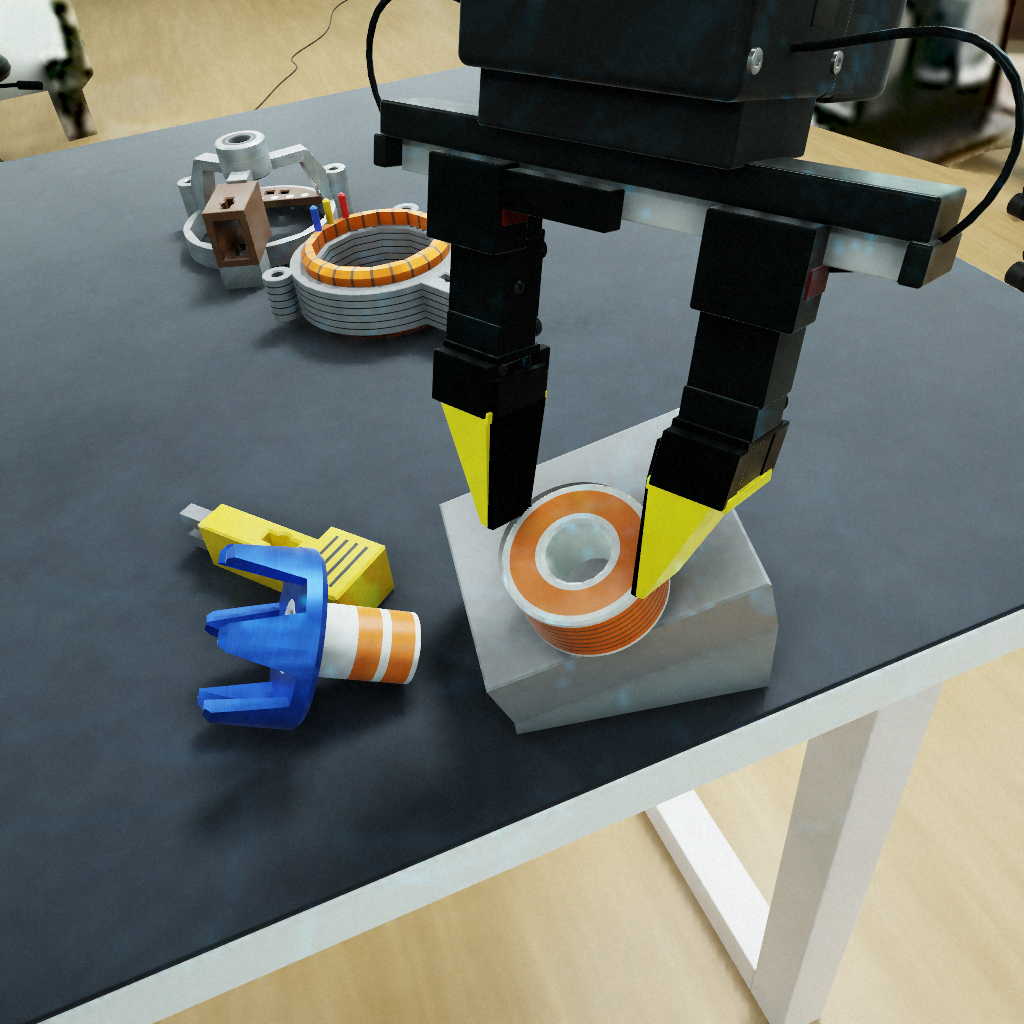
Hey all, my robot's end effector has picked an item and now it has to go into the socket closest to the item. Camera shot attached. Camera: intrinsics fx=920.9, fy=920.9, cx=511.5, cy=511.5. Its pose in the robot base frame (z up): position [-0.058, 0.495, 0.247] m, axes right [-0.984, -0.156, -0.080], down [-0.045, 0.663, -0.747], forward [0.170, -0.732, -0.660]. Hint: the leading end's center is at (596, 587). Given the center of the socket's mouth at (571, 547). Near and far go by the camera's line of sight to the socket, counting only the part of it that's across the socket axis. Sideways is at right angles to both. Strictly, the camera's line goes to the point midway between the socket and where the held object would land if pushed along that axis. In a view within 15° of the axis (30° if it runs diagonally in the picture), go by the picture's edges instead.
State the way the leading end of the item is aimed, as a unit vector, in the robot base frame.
[-0.18, -0.31, -0.93]
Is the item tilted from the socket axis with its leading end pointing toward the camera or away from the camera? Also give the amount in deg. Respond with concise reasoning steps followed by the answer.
If it were straight, the item would be seen about 30° from end-on
It's seen about 29° from end-on
Its tail end leans 30 - 29 = 1° toward the camera, so its leading end points away from the camera
Answer: away, 1°
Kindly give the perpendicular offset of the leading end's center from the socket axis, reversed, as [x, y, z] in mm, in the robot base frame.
[9.1, -14.6, 2.9]
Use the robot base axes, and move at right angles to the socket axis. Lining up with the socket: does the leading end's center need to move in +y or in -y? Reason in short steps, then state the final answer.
Move right ≈ -1.0 mm, along [-0.86, -0.41, 0.30]
Move away from the camera ≈ 17.5 mm, along [0.47, -0.86, 0.18]
y: -1.0 × -0.41 + 17.5 × -0.86 = -14.6 mm
Answer: -y
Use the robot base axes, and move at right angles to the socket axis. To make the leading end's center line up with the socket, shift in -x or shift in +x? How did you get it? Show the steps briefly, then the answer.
Move right ≈ -1.0 mm, along [-0.86, -0.41, 0.30]
Move away from the camera ≈ 17.5 mm, along [0.47, -0.86, 0.18]
x: -1.0 × -0.86 + 17.5 × 0.47 = 9.1 mm
Answer: +x
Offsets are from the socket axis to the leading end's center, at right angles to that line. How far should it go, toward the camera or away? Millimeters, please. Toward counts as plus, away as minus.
-17.5 mm
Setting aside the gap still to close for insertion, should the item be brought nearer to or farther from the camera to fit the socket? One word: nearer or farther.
farther
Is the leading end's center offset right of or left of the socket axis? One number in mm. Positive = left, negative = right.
-1.0
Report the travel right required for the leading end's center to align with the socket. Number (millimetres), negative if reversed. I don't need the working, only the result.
-1.0
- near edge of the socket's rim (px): (603, 609)
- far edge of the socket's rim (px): (543, 491)
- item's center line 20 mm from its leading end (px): (579, 556)
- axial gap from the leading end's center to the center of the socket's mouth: 1.7 mm
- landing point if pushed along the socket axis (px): (597, 590)
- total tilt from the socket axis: 1°
